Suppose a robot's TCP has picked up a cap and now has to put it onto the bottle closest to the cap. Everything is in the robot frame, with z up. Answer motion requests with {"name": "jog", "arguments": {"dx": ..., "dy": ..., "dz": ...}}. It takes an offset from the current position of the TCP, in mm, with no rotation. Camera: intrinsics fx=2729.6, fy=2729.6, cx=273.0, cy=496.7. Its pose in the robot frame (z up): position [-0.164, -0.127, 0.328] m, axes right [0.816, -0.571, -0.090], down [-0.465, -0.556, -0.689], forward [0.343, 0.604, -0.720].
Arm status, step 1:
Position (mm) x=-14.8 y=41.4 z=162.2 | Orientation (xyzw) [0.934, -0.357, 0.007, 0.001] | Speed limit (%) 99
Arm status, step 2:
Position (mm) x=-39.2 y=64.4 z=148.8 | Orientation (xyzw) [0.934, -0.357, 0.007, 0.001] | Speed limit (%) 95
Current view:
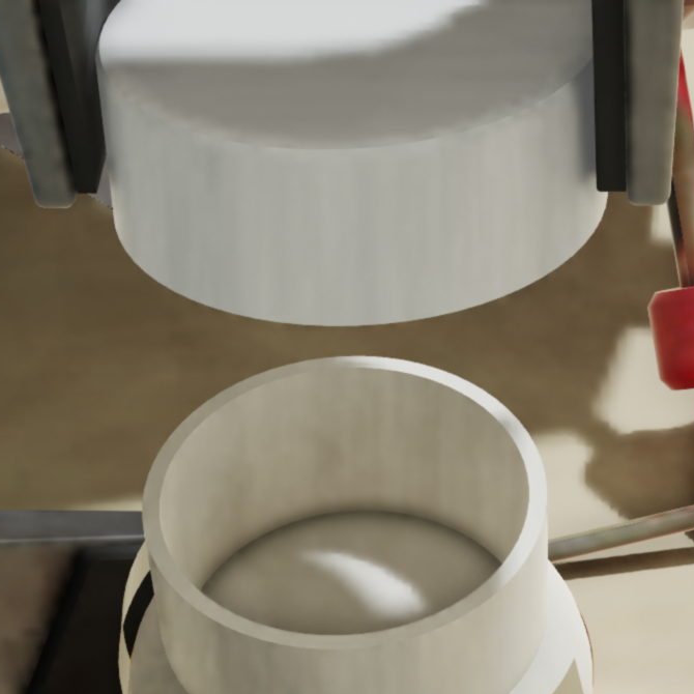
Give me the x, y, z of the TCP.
x=-39.2 y=64.4 z=148.8

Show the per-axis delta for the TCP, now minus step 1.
x=-24.4 y=23.0 z=-13.4

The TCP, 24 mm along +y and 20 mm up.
{"name": "jog", "arguments": {"dx": 0.0, "dy": 24.0, "dz": 20.0}}

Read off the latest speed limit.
95%
